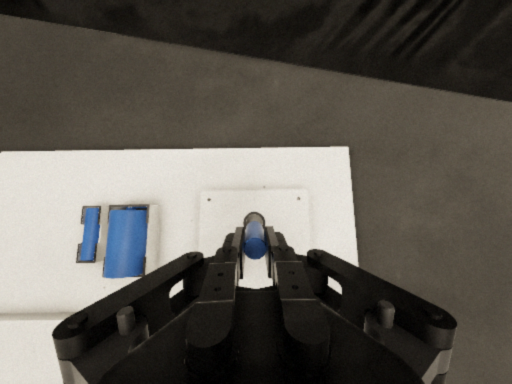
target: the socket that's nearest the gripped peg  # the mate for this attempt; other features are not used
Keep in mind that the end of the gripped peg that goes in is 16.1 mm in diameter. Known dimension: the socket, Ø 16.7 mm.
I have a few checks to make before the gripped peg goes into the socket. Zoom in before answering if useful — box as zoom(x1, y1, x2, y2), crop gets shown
zoom(190, 180, 290, 280)
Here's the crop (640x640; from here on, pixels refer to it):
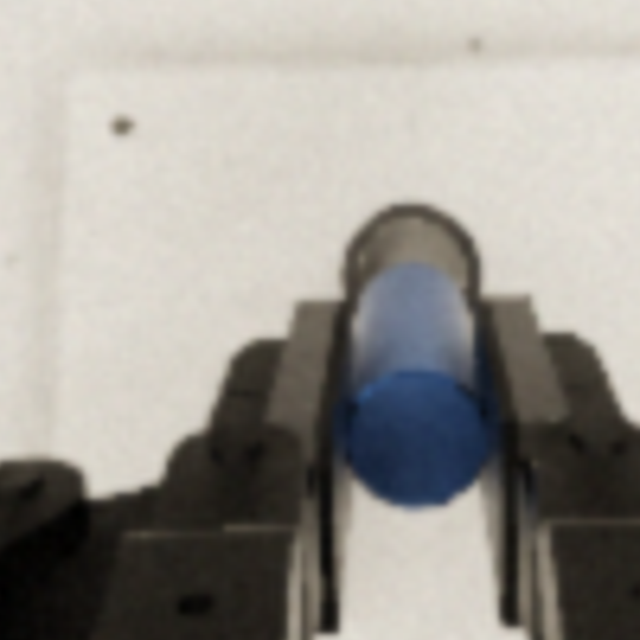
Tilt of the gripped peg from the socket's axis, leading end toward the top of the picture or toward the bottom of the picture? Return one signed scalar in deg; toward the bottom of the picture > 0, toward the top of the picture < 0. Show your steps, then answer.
Leading end at (412, 312)
50 mm back along its center line: (414, 441)
If it were straight, that would be at (404, 333)
The difference has a component of 109.2 px toward the bottom of the picture
At about 9.35 px/mm, that's 109.2 / 9.35 = 11.7 mm
Its tail end leans asin(11.7 / 50) = 14° that way, so its leading end points toward the top of the picture
So: -14
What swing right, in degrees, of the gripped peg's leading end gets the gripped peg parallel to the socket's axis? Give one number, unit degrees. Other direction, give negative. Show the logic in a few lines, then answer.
Leading end at (412, 312)
50 mm back along its center line: (414, 441)
If it were straight, that would be at (404, 333)
The difference has a component of 10.6 px right
At about 9.12 px/mm, that's 10.6 / 9.12 = 1.2 mm
Its tail end leans asin(1.2 / 50) = 1° that way, so its leading end points left
So: +1
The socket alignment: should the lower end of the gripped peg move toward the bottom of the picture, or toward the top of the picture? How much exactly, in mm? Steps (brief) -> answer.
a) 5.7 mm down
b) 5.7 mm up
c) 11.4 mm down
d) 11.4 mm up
Leading end at (412, 312), socket at (411, 273)
Gap along the axis ≈ 5.5 mm
Pushed straight in, it lands at (412, 311)
Its miss has a component of 37.3 px toward the bottom of the picture
Scale that way ≈ 6.57 px/mm
Offset = 37.3 / 6.57 = 5.7 mm
So: b
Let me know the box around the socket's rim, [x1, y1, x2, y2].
[357, 219, 465, 328]
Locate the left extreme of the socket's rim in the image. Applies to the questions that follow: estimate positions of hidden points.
(357, 273)
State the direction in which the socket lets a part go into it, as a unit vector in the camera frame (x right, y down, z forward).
[0.01, 0.14, 0.99]
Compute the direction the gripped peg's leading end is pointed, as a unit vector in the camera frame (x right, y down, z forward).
[-0.01, -0.09, 1.00]
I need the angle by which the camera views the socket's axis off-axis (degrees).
1°
